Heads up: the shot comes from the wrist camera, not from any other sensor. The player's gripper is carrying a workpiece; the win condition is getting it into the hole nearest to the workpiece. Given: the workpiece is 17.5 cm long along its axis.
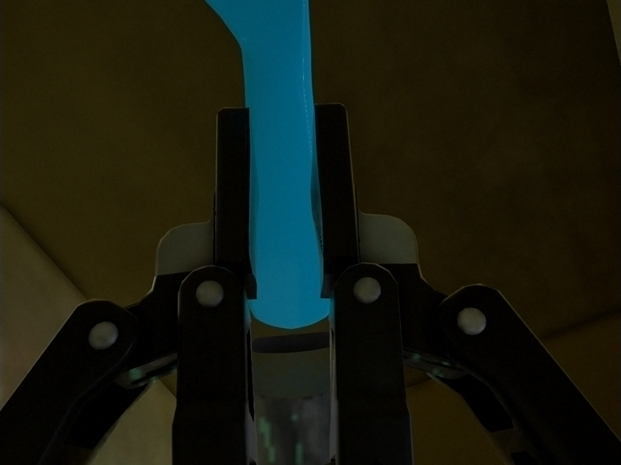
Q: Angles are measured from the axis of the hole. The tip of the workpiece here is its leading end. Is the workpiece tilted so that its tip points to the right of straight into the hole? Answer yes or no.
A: no
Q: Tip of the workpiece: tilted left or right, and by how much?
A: Left by 2.8°
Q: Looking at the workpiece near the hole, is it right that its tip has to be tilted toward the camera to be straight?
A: Yes
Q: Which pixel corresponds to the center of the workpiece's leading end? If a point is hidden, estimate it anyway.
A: (292, 323)
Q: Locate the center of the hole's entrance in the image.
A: (295, 343)
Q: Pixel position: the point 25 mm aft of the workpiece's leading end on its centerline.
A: (288, 267)
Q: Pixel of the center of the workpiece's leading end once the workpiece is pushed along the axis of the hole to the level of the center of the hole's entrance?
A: (295, 344)
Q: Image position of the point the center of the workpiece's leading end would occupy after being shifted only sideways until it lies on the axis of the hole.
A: (292, 322)
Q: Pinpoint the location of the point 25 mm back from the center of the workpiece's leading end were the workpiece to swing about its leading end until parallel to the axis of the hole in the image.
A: (283, 258)
